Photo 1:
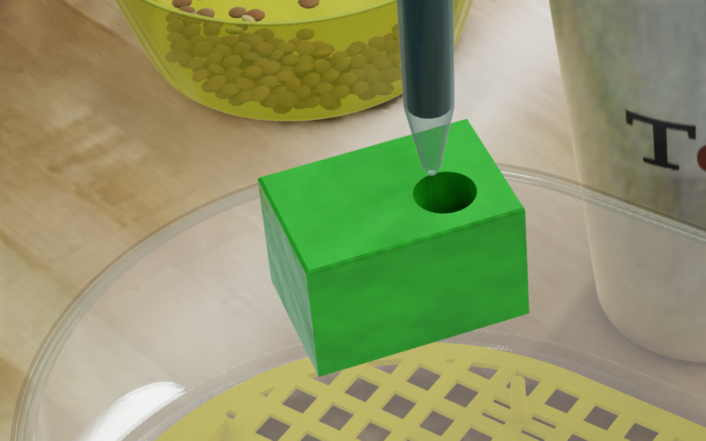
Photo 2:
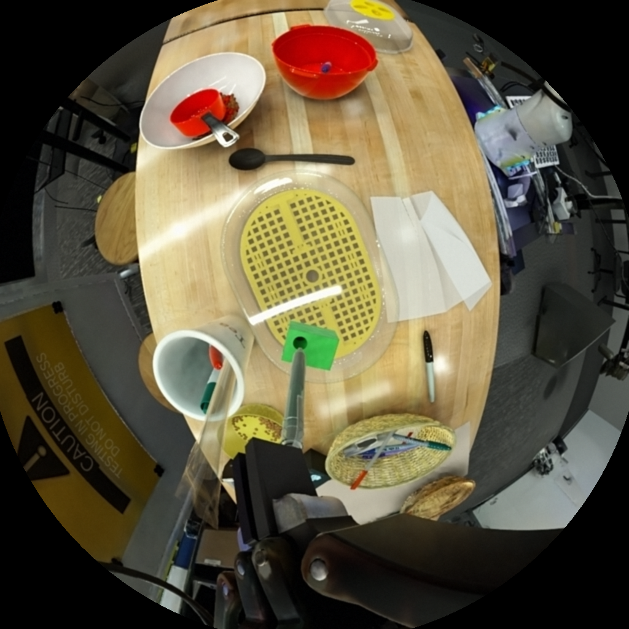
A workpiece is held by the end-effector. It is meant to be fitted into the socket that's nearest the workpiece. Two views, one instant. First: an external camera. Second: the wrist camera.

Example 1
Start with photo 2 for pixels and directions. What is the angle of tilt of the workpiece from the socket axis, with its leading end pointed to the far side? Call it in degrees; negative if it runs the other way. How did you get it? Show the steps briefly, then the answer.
Leading end at [300, 348]
50 mm back along its center line: [297, 374]
If it were straight, that would be at [300, 374]
The difference has a component of 0.2 px to the far side
At about 1.23 px/mm, that's 0.2 / 1.23 = 0.2 mm
Its back end leans asin(0.2 / 50) = 0° that way
Answer: 0
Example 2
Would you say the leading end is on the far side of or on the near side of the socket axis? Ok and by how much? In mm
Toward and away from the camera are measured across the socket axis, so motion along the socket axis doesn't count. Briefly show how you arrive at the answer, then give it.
Photo 2: leading end at [300, 348], socket at [300, 343]
Photo 1: leading end at [431, 172], socket at [444, 192]
Let g be the gap along the axis, d the offset away from photo 2's camera, and s the offset to the right in photo 2
s ≈ 0.1 mm
In photo 2 it looks 5.1 mm out along the axis: 0.34 g + 0.94 d = 5.1
In photo 1 it looks 4.3 mm out along the axis: 0.76 g + 0.56 d - 0.34 s = 4.3
Solving: g = 2.3 mm, d = 4.6 mm
Answer: 4.6 mm to the far side
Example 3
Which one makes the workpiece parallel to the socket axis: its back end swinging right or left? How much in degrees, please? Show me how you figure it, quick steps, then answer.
Leading end at [300, 348]
50 mm back along its center line: [297, 374]
If it were straight, that would be at [300, 374]
The difference has a component of 2.2 px left
At about 1.4 px/mm, that's 2.2 / 1.4 = 1.6 mm
Its back end leans asin(1.6 / 50) = 2° that way, so its leading end points right
Answer: 2° right
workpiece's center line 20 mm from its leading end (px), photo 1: [428, 97]
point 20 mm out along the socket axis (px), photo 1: [439, 118]
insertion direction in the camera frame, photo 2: [-0.06, -0.22, 0.97]
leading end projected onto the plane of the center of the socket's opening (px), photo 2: [300, 347]
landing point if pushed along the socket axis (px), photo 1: [432, 181]
